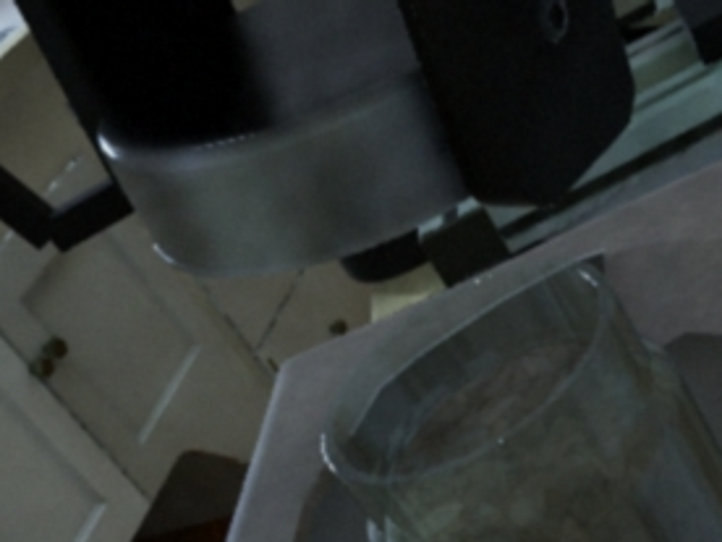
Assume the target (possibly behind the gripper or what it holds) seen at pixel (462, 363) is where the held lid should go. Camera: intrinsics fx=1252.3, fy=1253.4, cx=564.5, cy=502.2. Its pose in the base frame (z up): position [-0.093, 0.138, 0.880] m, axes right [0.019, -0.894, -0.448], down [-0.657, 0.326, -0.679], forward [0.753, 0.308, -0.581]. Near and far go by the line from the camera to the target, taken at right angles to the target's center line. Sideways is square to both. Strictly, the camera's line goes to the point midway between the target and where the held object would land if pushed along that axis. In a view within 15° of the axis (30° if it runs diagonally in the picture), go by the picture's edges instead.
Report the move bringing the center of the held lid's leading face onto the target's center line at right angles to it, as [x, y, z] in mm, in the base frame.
[-2.3, 1.8, 0.0]
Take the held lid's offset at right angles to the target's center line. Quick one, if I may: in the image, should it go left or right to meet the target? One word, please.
left
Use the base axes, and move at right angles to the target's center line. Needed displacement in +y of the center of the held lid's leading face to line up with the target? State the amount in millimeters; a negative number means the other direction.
+1.8
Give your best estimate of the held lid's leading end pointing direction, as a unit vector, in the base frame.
[-0.01, 0.17, -0.99]
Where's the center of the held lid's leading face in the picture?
(354, 160)
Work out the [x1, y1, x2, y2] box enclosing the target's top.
[319, 256, 613, 484]
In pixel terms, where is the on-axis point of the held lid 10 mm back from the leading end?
(315, 69)
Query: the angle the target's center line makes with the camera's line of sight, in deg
62.3 degrees
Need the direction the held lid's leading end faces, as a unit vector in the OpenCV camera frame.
[0.29, 0.73, 0.62]
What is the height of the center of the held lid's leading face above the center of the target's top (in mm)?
26.0 mm
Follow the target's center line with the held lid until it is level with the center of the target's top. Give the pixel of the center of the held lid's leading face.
(476, 347)
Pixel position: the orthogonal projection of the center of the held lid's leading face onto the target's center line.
(337, 176)
